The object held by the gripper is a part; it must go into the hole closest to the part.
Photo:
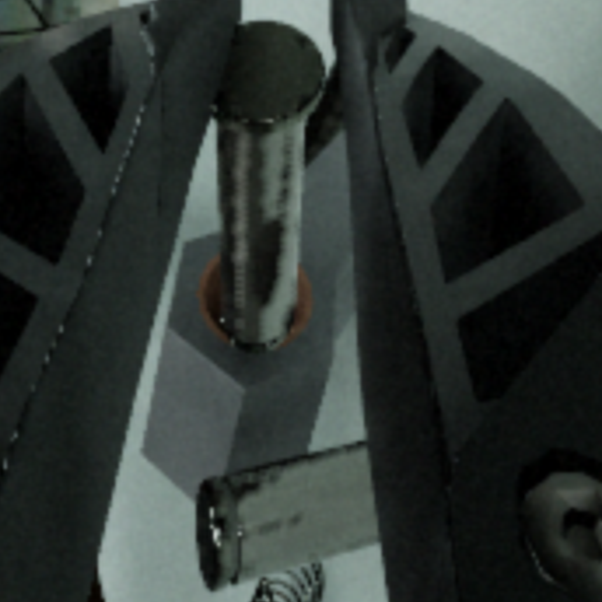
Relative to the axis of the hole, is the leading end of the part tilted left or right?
Right
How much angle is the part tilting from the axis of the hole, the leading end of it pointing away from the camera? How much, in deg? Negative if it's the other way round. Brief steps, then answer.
Leading end at (258, 315)
50 mm back along its center line: (260, 110)
If it were straight, that would be at (317, 60)
The difference has a component of 52.8 px towards the camera
At about 4.95 px/mm, that's 52.8 / 4.95 = 10.7 mm
Its rear end leans asin(10.7 / 50) = 12° that way, so its leading end points away from the camera
So: 12
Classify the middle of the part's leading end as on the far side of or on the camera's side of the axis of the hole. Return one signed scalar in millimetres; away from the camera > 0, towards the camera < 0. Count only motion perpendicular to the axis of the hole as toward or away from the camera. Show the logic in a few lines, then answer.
Leading end at (258, 315), hole at (255, 293)
Gap along the axis ≈ 4.0 mm
Pushed straight in, it lands at (254, 332)
Its miss has a component of 38.1 px towards the camera
Scale that way ≈ 5.65 px/mm
Offset = 38.1 / 5.65 = 6.7 mm
So: -6.7
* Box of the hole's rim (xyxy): [204, 248, 306, 344]
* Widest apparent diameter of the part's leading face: 80 px
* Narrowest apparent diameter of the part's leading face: 72 px
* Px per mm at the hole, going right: 5.9
